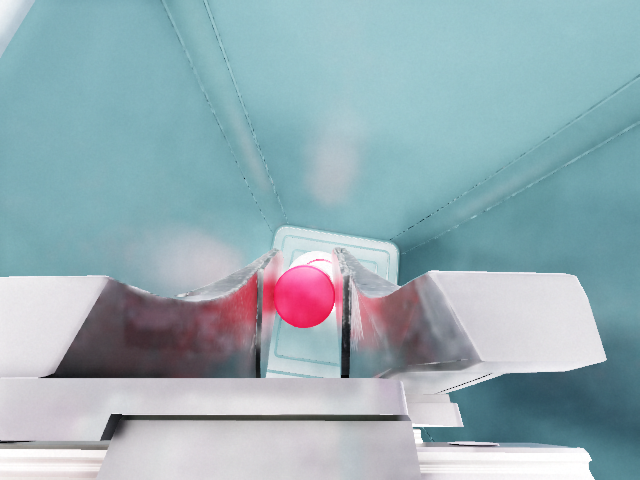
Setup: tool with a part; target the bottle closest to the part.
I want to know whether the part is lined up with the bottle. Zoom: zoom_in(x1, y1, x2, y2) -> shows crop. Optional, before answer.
zoom_in(250, 230, 360, 340)
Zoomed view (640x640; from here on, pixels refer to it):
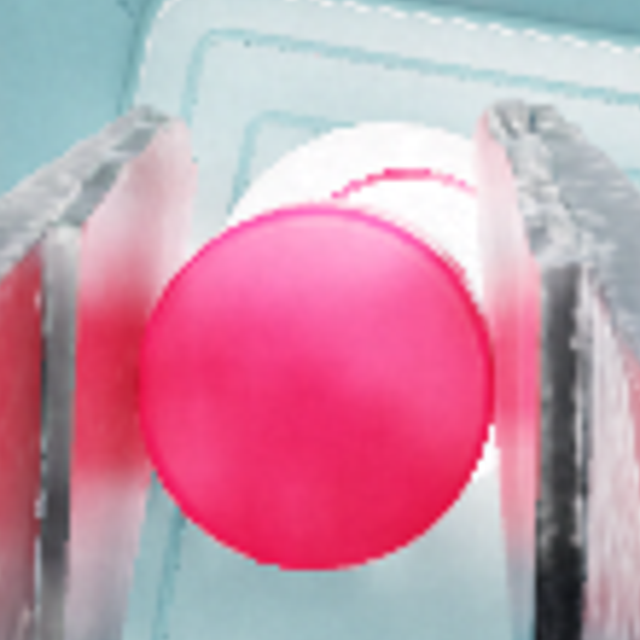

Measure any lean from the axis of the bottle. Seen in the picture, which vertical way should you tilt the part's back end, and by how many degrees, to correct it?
Up, 8°

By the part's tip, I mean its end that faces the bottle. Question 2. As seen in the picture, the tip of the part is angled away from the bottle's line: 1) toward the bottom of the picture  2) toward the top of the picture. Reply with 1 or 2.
2

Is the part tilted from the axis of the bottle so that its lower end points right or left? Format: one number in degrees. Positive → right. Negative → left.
5

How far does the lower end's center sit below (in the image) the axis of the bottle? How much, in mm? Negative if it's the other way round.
10.0

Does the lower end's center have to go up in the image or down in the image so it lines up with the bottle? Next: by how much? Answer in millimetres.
10.0 mm up
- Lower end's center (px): [327, 366]
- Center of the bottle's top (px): [414, 282]
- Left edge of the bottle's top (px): [310, 282]
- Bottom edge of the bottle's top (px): [414, 389]
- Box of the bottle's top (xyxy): [311, 180, 516, 387]
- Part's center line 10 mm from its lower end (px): [317, 382]
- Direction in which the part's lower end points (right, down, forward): [0.03, 0.07, 1.00]
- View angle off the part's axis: 10 deg

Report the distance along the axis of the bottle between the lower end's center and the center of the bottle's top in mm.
Unclear from nearly end-on: probably 31 to 49 mm. A look from the side would settle it.
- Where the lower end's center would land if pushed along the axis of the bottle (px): [328, 367]
